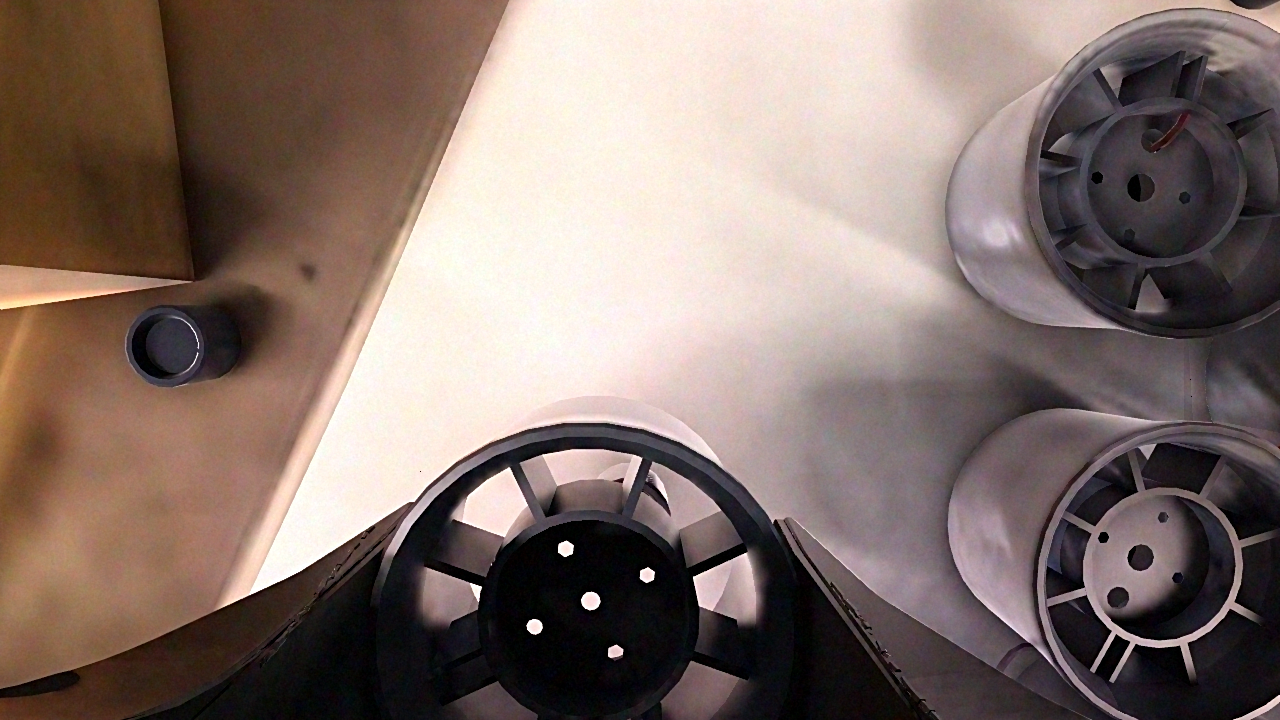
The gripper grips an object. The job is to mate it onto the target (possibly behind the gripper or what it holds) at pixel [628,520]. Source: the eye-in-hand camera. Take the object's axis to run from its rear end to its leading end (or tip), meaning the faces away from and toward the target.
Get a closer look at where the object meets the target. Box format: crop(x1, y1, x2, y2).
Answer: crop(400, 280, 840, 720)
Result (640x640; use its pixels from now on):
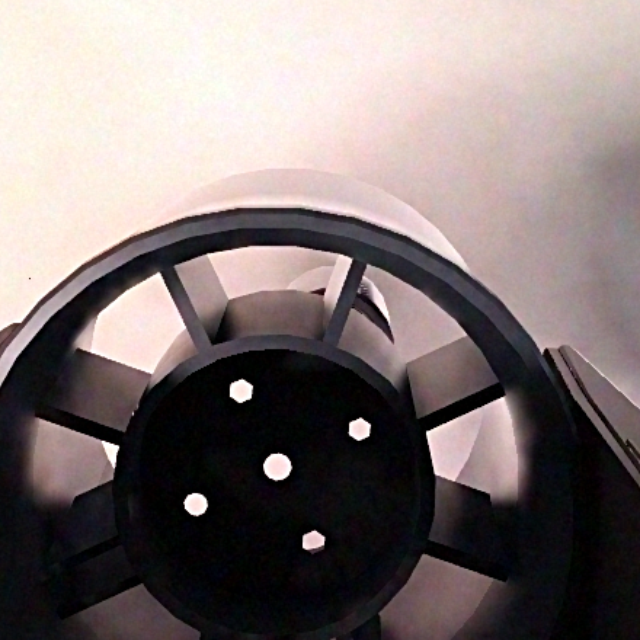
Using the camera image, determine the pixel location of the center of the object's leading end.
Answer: (288, 375)
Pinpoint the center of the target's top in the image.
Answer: (332, 349)
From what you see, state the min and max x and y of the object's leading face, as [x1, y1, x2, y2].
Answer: [78, 167, 497, 579]
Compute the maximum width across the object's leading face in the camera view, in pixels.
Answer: 420
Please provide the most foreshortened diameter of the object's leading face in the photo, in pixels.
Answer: 409
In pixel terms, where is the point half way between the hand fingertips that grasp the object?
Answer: (288, 323)
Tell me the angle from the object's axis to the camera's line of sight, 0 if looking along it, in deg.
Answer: 15
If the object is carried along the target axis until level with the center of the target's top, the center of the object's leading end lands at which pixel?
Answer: (293, 331)
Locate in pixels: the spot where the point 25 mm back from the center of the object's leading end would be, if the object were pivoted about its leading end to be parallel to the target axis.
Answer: (282, 434)
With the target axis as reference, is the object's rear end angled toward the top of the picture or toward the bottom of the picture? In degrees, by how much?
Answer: 1 deg down
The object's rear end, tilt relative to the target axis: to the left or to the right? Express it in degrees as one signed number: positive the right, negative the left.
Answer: 0
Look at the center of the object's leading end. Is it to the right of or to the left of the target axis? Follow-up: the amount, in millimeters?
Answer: 5.6 mm left
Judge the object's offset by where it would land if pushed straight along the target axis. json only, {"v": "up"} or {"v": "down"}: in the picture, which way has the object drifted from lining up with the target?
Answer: {"v": "up"}
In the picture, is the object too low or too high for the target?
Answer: It's too high in the picture.
